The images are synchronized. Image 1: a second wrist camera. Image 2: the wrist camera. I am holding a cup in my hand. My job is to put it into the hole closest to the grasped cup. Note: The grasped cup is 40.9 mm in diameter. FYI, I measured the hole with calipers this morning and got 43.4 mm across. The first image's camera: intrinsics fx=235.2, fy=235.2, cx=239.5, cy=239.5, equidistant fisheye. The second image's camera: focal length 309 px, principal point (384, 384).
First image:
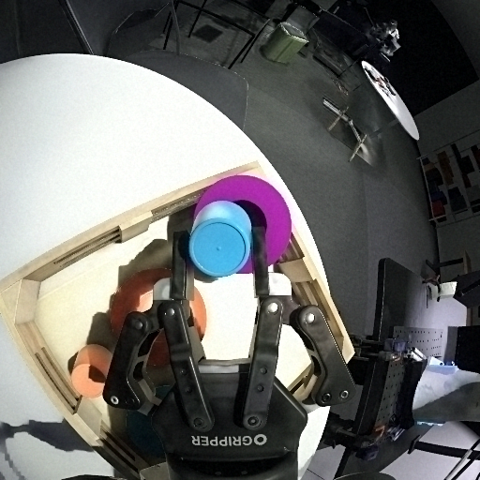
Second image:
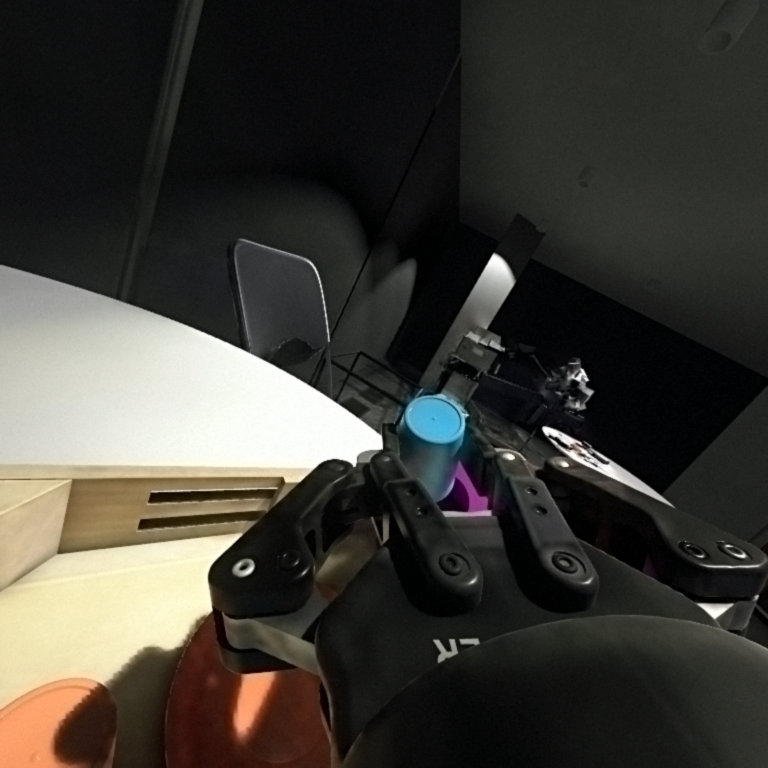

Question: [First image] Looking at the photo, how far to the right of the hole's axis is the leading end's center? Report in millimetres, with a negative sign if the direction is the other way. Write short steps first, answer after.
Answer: Leading end at (222, 229), hole at (241, 225)
Gap along the axis ≈ 33.6 mm
Pushed straight in, it lands at (230, 224)
Its miss has a component of 10.8 px left
Scale that way ≈ 1.18 px/mm
Offset = 10.8 / 1.18 = 9.2 mm
Answer: -9.2

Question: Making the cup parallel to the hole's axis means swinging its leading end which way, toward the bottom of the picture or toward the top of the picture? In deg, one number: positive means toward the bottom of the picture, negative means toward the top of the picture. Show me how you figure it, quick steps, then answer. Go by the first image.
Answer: Leading end at (222, 229)
50 mm back along its center line: (219, 247)
If it were straight, that would be at (203, 241)
The difference has a component of 5.1 px toward the bottom of the picture
At about 1.98 px/mm, that's 5.1 / 1.98 = 2.6 mm
Its rear end leans asin(2.6 / 50) = 3° that way, so its leading end points toward the top of the picture
Answer: 3

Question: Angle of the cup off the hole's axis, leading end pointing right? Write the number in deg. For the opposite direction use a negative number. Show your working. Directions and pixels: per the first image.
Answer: Leading end at (222, 229)
50 mm back along its center line: (219, 247)
If it were straight, that would be at (203, 241)
The difference has a component of 15.5 px right
At about 1.95 px/mm, that's 15.5 / 1.95 = 7.9 mm
Its rear end leans asin(7.9 / 50) = 9° that way, so its leading end points left
Answer: -9
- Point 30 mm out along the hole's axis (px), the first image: (236, 230)
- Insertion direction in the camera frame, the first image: [0.12, -0.16, 0.98]
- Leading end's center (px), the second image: (420, 471)
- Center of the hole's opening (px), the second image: (436, 498)
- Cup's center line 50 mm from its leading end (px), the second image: (433, 421)
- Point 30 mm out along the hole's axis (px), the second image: (436, 474)
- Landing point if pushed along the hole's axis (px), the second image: (422, 498)

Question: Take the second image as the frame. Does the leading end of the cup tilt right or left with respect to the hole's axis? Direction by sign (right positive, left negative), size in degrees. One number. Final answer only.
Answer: -9

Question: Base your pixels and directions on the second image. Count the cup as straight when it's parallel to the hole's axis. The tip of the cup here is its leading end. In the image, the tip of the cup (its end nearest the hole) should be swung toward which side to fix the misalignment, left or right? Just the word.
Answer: right
